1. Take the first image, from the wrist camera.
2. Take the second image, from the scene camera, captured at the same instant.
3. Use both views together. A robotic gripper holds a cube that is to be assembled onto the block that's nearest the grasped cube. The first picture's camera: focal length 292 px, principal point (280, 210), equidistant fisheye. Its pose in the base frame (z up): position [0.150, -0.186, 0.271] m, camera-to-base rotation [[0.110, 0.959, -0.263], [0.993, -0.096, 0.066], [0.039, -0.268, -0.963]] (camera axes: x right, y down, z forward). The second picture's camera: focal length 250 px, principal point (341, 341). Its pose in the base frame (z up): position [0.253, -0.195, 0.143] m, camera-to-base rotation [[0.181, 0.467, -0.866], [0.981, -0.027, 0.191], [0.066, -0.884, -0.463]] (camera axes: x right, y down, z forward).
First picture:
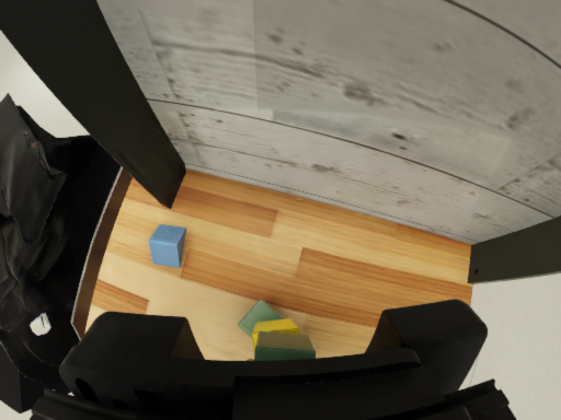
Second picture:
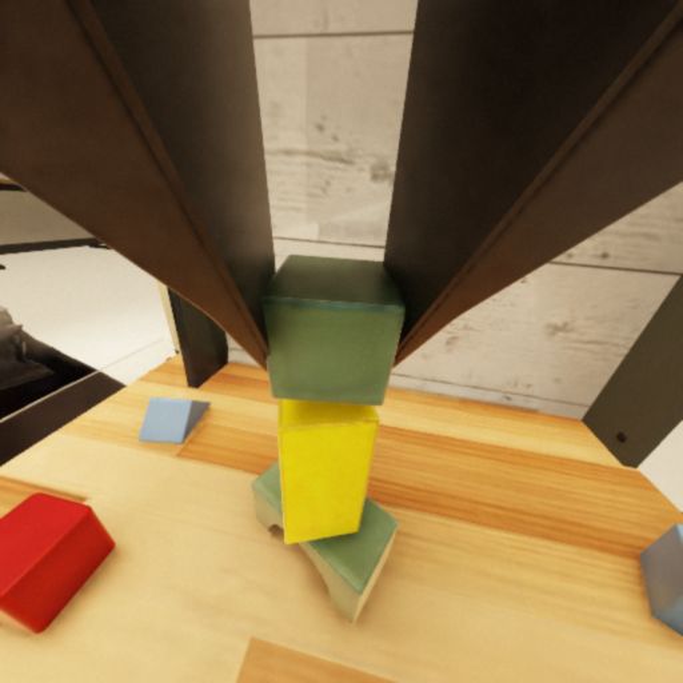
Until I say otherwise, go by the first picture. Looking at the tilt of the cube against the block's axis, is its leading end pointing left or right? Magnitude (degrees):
1 degree right
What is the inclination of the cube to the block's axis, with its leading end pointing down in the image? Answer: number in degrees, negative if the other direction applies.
-8
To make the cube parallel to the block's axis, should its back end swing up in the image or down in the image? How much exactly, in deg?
8 degrees up
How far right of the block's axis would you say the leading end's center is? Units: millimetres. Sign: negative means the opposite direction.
1.7
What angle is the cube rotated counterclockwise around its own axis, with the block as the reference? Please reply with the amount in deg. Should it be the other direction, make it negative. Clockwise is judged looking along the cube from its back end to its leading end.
-12
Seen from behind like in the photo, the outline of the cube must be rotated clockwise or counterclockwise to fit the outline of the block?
counterclockwise
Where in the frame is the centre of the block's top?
(277, 352)
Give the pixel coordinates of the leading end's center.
(281, 355)
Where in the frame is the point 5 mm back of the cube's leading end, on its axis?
(281, 358)
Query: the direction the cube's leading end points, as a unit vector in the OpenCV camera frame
[-0.03, 0.14, 0.99]
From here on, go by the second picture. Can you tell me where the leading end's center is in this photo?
(331, 367)
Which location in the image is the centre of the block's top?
(324, 390)
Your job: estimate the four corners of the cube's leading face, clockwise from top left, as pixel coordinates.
(292, 337), (375, 343), (383, 408), (270, 400)
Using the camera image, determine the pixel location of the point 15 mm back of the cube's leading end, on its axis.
(333, 325)
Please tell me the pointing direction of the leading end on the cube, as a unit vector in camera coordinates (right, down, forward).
[-0.07, 0.81, 0.58]
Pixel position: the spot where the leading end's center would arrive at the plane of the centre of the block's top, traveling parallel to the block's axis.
(329, 390)
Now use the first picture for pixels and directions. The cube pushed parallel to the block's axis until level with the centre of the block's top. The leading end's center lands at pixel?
(280, 352)
